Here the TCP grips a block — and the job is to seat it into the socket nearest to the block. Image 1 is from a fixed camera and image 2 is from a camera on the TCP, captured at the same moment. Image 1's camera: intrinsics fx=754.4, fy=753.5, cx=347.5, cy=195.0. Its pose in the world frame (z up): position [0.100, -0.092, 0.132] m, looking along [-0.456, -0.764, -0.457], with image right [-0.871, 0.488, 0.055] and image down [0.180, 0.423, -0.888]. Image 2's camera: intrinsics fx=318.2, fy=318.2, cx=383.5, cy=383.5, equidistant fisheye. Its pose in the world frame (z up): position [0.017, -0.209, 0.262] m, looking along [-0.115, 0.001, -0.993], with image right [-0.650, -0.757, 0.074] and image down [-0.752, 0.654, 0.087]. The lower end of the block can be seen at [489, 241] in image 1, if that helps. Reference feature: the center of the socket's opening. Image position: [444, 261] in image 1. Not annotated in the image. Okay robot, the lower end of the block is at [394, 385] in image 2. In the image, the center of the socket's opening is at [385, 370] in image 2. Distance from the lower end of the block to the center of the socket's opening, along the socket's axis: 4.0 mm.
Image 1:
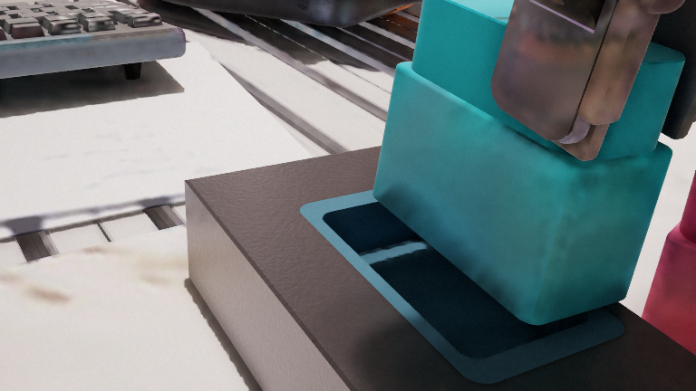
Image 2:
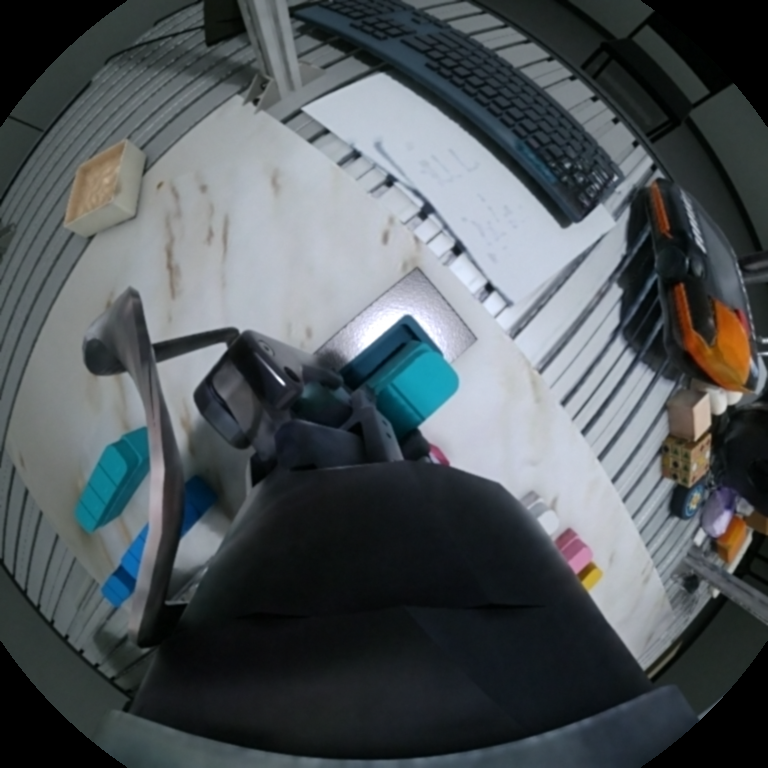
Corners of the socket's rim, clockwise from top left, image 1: [316, 214], [426, 190], [599, 317], [470, 363]
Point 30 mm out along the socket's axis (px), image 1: [459, 150]
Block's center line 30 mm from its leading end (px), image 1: [516, 130]
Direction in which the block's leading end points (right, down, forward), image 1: [-0.13, 0.89, 0.45]
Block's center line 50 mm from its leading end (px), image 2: [406, 399]
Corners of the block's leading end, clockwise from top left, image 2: [345, 399], [413, 337], [442, 371], [376, 431]
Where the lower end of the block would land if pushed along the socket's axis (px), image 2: [394, 384]
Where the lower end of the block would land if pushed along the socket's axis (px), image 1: [486, 254]

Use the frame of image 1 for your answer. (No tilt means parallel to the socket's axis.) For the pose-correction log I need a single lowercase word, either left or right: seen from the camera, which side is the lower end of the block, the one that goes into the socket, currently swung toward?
left

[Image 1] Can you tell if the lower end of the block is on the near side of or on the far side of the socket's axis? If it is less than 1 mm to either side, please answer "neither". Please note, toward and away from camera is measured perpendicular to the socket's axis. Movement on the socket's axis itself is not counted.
Far side

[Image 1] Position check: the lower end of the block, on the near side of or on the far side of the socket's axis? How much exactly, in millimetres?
Far side, 6.4 mm

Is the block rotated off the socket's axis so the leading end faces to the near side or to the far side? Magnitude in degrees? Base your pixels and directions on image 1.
Near side, 1 degree

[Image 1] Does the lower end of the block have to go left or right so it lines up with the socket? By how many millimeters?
Left, 10.1 mm

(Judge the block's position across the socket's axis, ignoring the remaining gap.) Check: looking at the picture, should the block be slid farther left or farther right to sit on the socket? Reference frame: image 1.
Farther left

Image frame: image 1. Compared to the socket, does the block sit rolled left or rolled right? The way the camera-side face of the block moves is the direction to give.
Right
